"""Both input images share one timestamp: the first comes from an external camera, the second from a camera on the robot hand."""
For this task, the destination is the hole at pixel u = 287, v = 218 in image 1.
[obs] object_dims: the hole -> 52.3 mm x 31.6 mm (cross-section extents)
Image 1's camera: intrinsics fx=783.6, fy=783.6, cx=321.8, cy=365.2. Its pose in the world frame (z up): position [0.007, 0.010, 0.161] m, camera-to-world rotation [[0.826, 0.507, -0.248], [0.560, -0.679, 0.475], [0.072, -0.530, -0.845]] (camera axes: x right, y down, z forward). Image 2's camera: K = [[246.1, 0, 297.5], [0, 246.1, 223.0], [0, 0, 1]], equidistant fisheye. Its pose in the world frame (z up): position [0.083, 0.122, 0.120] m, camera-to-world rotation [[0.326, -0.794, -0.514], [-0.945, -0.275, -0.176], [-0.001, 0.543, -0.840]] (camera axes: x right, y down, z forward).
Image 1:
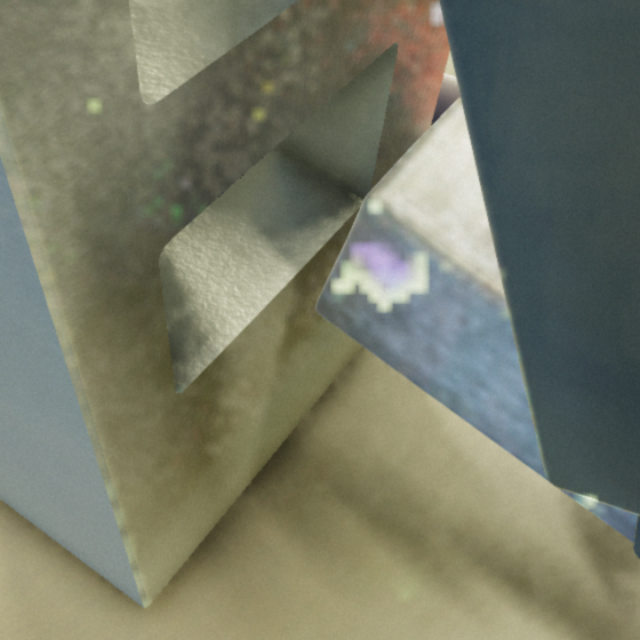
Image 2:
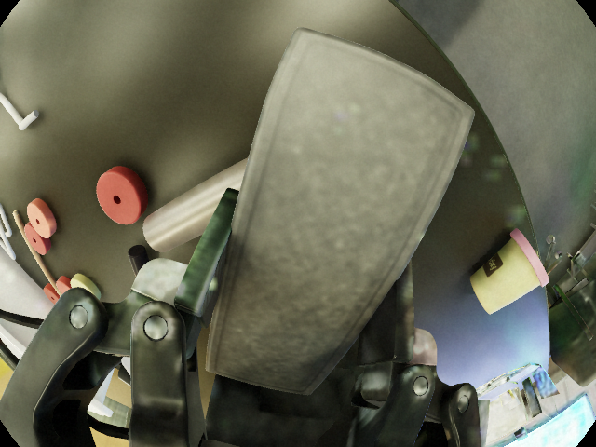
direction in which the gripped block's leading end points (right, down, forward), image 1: [-0.80, -0.59, 0.11]
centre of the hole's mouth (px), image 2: (311, 390)
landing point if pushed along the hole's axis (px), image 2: (258, 366)
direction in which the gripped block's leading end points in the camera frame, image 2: [-0.33, 0.87, 0.37]
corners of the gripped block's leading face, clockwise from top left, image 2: (219, 327), (309, 350), (309, 397), (203, 372)
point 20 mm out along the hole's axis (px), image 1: (407, 286)
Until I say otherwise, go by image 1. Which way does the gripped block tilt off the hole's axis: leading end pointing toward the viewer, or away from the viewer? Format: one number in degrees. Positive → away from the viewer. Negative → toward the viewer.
-7
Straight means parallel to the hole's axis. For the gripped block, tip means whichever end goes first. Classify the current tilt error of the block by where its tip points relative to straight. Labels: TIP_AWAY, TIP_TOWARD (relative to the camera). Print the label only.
TIP_TOWARD
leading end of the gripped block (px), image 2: (261, 362)
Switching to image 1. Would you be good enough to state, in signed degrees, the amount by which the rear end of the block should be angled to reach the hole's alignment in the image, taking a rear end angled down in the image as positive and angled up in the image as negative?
-6°
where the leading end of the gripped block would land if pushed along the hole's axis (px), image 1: (382, 159)
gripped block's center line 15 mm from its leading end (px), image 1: (483, 224)
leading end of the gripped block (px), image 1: (409, 174)
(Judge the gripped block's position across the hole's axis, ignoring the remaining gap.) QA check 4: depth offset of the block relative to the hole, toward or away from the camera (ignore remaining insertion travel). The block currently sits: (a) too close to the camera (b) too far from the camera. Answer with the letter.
b
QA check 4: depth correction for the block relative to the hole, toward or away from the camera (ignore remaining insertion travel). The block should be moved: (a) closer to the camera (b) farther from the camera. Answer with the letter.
a
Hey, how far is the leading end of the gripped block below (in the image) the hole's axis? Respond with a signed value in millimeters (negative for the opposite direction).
-14.6
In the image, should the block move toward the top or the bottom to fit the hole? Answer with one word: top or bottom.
bottom
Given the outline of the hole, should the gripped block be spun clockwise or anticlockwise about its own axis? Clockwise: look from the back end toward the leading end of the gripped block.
anticlockwise
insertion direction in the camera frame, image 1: [-0.83, -0.51, 0.25]
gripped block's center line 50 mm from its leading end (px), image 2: (293, 289)
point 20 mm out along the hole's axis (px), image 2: (328, 377)
